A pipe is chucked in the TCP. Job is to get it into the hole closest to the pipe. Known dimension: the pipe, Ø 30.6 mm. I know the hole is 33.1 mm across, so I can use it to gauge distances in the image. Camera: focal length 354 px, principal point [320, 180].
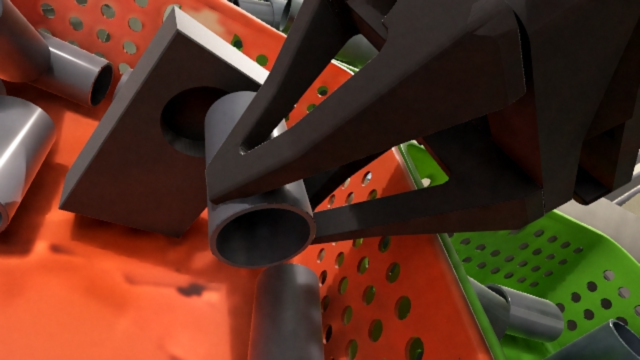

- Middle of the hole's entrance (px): [205, 124]
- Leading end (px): [245, 125]
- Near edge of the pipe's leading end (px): [238, 91]
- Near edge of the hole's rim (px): [194, 87]
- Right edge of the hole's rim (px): [247, 115]
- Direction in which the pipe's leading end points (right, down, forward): [-0.24, -0.70, 0.68]
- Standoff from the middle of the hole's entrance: 5.9 mm
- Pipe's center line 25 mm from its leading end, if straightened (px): [258, 166]
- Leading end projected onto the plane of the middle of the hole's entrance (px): [242, 117]
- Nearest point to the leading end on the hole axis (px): [207, 133]
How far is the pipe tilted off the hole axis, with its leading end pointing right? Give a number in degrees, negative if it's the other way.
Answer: 5
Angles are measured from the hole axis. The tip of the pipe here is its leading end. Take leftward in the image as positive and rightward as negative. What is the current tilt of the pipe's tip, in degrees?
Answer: -5°
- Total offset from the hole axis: 14.6 mm
